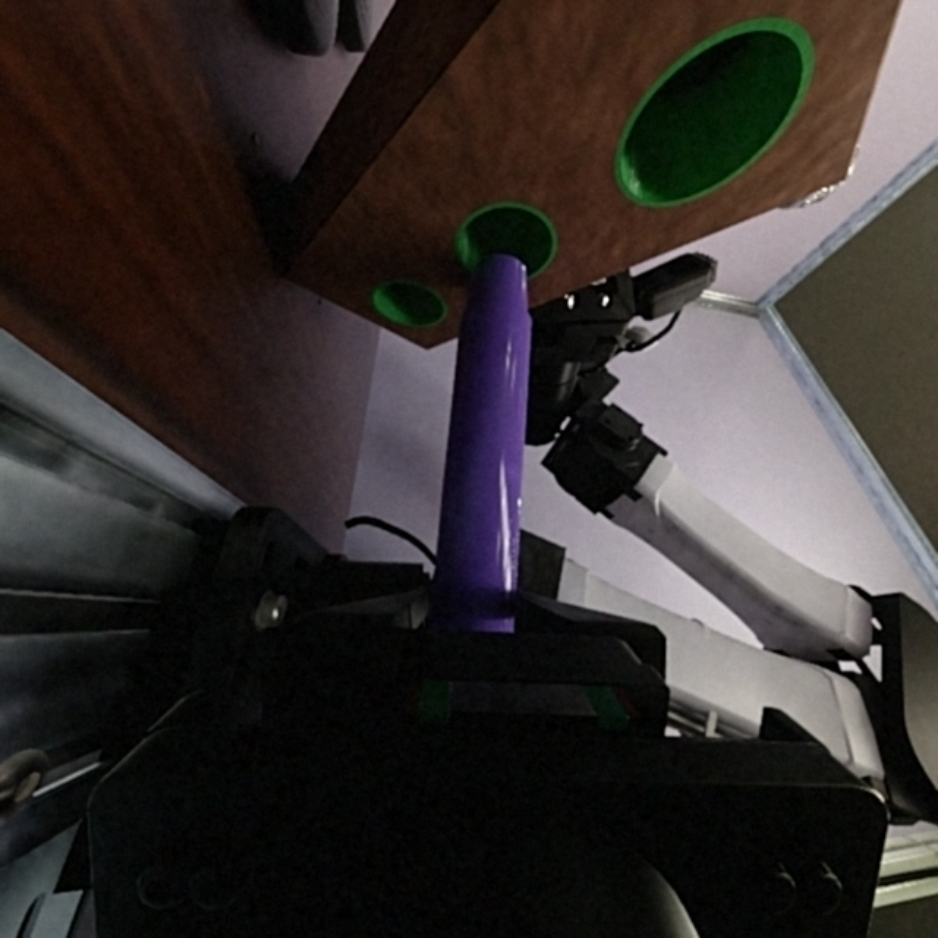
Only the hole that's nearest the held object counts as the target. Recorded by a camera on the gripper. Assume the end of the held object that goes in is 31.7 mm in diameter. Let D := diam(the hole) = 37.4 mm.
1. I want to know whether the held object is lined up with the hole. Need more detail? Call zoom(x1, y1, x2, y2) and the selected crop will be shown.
zoom(250, 140, 620, 510)
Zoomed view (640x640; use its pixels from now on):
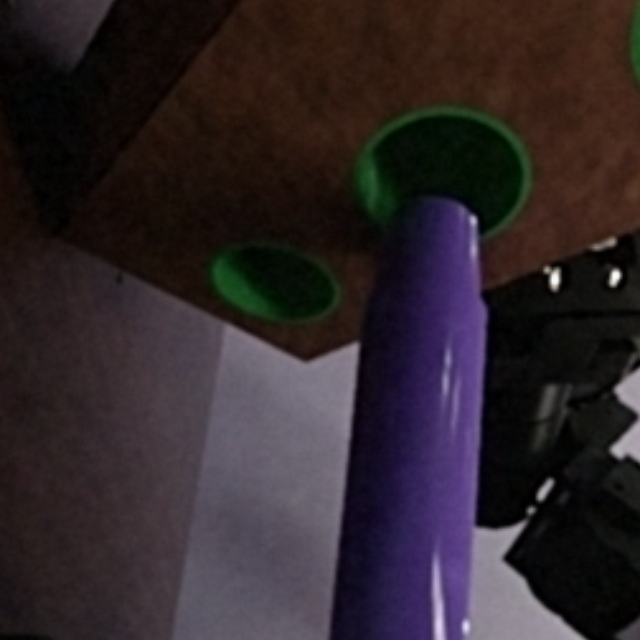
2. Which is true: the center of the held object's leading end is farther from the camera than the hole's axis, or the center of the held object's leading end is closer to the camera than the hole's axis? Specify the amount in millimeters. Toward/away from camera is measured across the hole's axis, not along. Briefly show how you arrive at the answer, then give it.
Leading end at x=430, y=229, hole at x=440, y=189
Gap along the axis ≈ 0.9 mm
Pushed straight in, it lands at x=430, y=226
Its miss has a component of 36.7 px farther from the camera
Scale that way ≈ 3.09 px/mm
Offset = 36.7 / 3.09 = 11.9 mm
So: farther, 11.9 mm
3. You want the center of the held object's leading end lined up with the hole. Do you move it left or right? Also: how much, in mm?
right, 1.9 mm
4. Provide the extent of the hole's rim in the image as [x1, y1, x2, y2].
[361, 116, 522, 244]
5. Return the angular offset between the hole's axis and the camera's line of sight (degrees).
50°
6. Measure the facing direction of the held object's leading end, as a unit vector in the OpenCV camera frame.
[0.08, -0.99, 0.07]
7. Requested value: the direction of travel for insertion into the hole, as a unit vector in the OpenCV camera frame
[0.06, -0.99, 0.08]
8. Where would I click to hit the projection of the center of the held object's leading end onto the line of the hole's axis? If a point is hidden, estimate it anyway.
x=440, y=193
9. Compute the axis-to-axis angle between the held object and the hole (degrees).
1°
